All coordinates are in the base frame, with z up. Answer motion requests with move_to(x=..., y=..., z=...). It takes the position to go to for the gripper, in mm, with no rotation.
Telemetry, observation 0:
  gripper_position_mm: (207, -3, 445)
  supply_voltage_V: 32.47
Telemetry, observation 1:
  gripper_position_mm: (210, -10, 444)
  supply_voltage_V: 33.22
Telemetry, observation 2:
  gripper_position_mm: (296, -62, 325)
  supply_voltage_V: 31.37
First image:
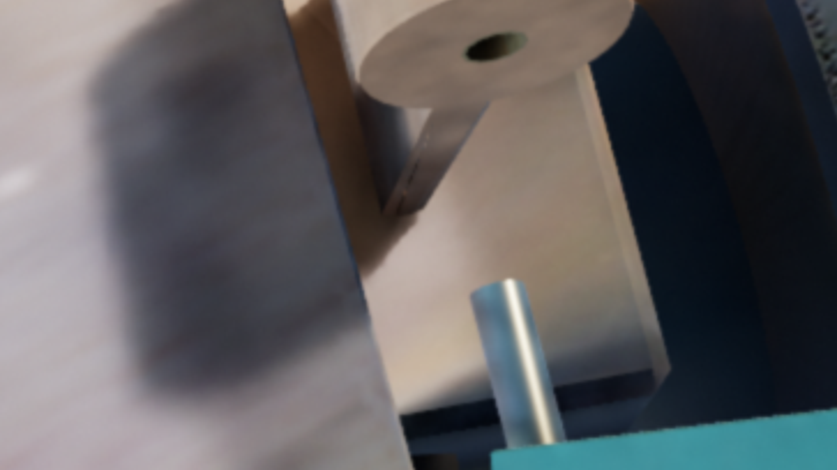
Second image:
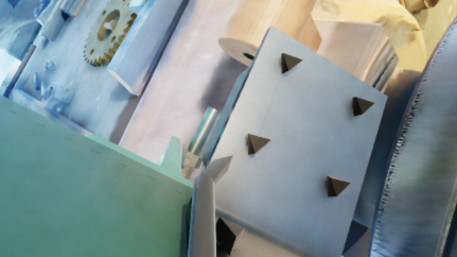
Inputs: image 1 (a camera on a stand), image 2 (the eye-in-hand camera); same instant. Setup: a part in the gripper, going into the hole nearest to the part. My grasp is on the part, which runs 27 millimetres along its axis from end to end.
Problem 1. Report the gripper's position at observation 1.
(210, -10, 444)
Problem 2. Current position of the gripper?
(296, -62, 325)
